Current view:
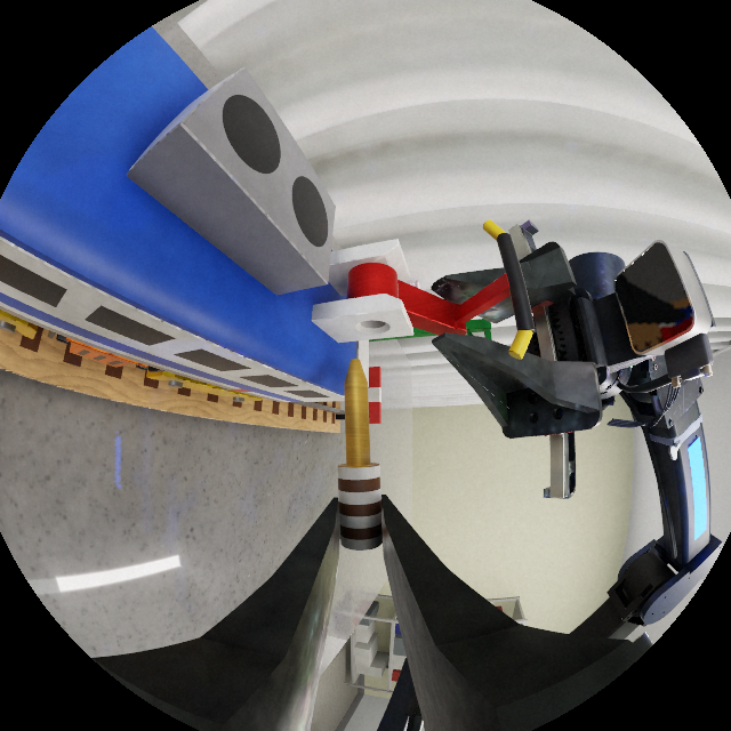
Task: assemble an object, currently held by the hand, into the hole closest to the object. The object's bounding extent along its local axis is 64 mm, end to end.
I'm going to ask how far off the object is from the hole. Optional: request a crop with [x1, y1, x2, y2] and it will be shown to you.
[270, 260, 460, 450]
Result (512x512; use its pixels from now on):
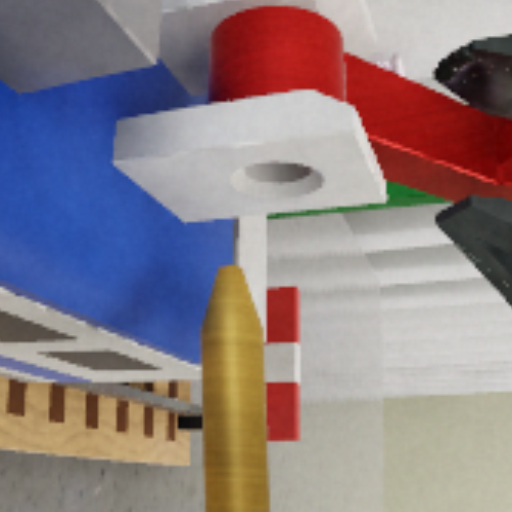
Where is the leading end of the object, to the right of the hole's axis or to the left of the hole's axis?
Left
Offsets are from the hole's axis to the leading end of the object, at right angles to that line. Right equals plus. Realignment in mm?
5.6 mm
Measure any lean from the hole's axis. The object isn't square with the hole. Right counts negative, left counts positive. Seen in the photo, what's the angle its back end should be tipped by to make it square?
4°
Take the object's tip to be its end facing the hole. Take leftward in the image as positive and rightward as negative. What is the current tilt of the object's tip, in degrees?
4°
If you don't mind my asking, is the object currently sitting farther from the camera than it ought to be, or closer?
farther
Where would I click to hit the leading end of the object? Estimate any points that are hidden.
(230, 268)
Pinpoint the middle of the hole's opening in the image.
(278, 179)
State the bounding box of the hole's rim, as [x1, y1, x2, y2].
[237, 163, 319, 194]
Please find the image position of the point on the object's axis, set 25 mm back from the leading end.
(236, 466)
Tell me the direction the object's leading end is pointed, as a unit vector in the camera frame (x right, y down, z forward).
[-0.04, -0.97, 0.25]
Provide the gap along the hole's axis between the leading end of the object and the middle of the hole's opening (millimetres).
9.5 mm
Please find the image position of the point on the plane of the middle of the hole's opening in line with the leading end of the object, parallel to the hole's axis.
(233, 199)
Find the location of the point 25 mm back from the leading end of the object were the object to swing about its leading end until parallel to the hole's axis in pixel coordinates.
(222, 466)
